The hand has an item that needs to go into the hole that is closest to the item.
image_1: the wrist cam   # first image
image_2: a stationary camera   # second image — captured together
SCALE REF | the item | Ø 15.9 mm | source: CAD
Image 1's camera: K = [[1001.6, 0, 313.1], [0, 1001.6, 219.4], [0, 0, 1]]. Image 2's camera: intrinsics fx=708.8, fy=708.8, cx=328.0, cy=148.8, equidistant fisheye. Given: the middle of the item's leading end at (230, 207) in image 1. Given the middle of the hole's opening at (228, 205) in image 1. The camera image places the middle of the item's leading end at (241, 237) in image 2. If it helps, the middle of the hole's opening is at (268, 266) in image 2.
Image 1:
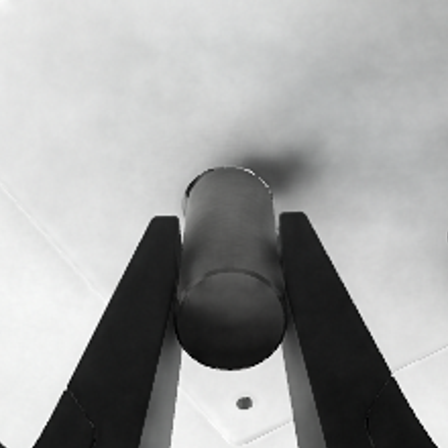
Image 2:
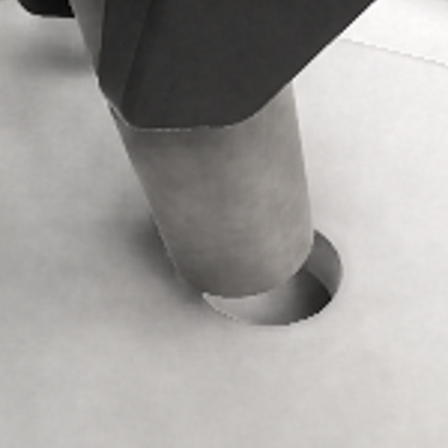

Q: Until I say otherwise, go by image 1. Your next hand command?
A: Swing the item's rear end 12 deg away from the camera, pivoting on its leading end. Shift the item 4 mm away from the camera. Then slide it straight in.
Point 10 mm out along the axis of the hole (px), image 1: (228, 233)
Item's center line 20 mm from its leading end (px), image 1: (230, 246)
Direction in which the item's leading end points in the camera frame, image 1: [-0.08, -0.33, 0.94]
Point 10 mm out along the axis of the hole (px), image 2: (270, 204)
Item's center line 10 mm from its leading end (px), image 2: (224, 178)
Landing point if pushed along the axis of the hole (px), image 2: (241, 277)
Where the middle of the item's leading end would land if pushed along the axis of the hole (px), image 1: (229, 189)
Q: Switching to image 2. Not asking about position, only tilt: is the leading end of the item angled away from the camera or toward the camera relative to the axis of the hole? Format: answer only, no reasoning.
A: Away
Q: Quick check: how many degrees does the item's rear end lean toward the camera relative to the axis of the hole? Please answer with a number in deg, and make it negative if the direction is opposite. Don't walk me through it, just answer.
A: 8
